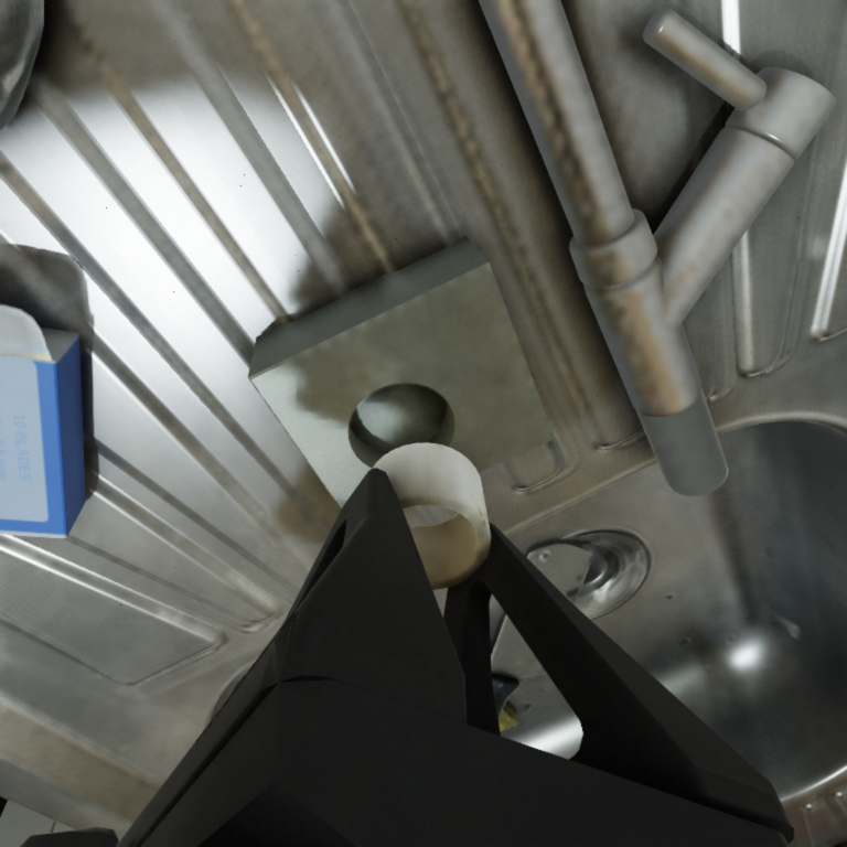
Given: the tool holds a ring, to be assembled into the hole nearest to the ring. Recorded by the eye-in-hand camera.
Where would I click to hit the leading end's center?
(423, 489)
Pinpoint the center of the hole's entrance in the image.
(402, 430)
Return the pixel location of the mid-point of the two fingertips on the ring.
(420, 513)
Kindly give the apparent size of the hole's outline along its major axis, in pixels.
107
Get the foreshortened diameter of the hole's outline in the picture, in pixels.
89
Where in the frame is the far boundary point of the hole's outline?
(412, 472)
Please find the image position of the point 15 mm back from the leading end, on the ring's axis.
(425, 530)
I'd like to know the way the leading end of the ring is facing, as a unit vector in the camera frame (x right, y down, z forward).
[-0.03, -0.54, 0.84]
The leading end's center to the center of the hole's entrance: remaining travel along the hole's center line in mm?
27.8 mm
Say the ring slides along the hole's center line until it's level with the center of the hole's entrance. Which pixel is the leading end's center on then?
(408, 430)
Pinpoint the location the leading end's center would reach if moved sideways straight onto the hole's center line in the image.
(416, 489)
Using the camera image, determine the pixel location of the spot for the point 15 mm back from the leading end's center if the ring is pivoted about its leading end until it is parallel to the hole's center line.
(433, 529)
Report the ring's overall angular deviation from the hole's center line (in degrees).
7
